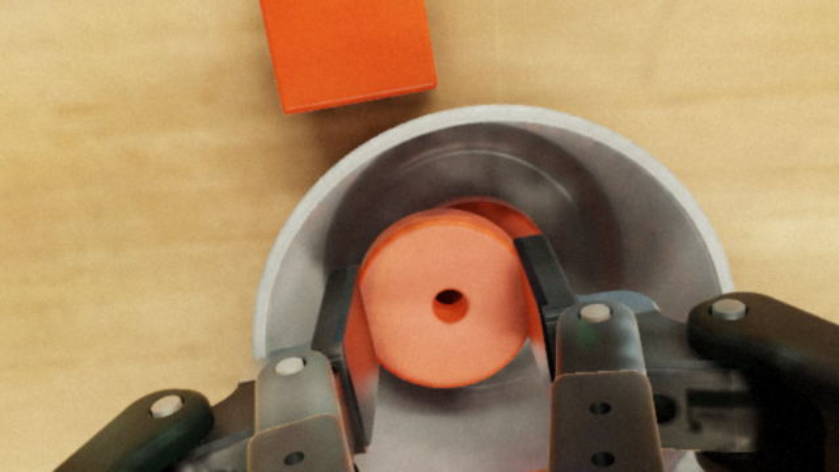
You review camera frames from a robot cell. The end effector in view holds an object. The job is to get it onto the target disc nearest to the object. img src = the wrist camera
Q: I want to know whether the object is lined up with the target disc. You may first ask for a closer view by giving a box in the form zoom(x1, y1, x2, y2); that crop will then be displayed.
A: zoom(250, 22, 700, 472)
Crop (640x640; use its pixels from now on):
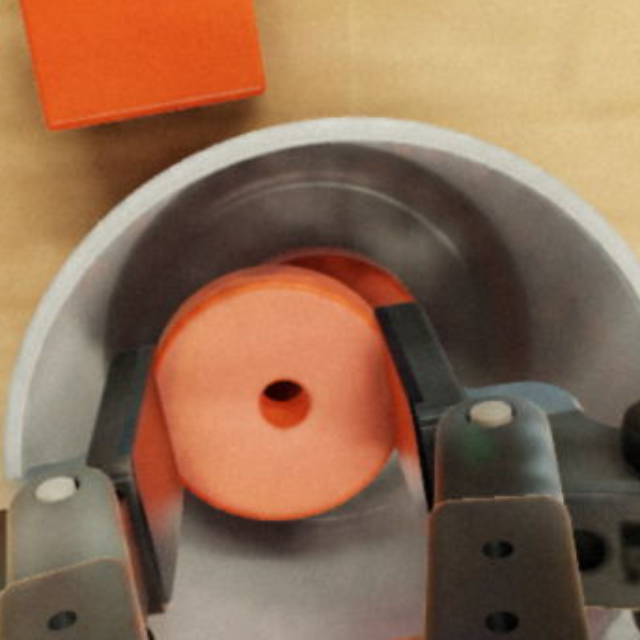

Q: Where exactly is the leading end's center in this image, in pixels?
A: (274, 381)

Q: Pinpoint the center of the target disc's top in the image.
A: (322, 366)

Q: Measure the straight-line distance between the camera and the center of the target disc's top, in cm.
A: 17.8 cm

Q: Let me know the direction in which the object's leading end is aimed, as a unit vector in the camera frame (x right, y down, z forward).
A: [0.00, -0.29, 0.96]

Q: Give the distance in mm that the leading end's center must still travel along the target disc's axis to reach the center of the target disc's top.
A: 14.2 mm

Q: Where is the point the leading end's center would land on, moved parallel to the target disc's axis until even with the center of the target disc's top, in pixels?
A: (271, 355)

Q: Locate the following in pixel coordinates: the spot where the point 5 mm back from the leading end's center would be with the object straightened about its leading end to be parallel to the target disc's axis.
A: (275, 391)

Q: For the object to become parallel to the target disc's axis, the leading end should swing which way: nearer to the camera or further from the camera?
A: Further

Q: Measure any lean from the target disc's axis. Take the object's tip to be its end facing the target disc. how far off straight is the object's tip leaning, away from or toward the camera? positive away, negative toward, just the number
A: -3.1°

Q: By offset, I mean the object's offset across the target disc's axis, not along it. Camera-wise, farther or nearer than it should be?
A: Nearer

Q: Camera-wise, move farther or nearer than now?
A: Farther

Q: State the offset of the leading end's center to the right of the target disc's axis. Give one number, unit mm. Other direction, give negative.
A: -8.0

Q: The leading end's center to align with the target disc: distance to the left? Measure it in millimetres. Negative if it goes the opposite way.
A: -8.0
